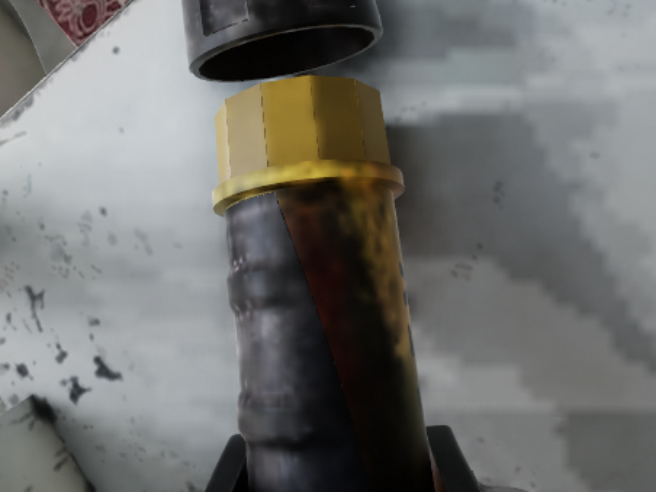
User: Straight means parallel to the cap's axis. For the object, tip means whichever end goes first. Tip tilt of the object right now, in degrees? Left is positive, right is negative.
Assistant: -5°
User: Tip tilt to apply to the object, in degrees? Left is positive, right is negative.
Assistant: +5°
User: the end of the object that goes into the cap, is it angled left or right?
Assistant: right
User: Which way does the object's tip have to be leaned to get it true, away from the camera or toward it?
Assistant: Toward
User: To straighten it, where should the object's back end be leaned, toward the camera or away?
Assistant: It should be leaned away from the camera.
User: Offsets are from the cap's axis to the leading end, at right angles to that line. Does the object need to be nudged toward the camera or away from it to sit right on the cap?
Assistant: Toward it
